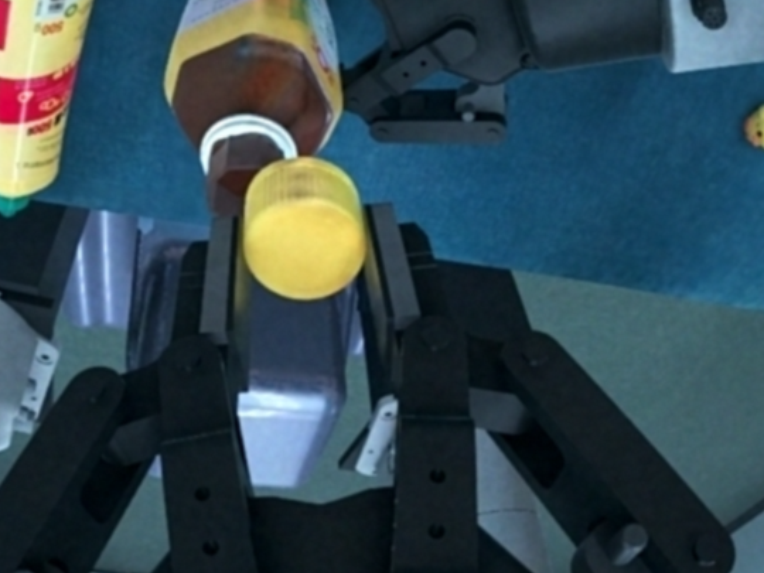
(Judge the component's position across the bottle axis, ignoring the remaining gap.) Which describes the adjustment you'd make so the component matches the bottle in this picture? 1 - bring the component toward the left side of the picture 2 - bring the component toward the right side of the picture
1
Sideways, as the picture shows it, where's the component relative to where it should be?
Too far right
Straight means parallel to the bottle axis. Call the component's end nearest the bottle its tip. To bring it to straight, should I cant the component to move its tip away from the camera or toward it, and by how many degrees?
Tip toward the camera, 6°
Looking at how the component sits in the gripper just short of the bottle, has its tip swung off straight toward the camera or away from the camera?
Its tip has swung 6° away from the camera.
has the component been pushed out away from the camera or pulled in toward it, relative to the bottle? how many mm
pulled in toward the camera, 11 mm
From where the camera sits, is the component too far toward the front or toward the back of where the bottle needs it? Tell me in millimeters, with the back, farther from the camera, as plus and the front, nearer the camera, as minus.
-11 mm
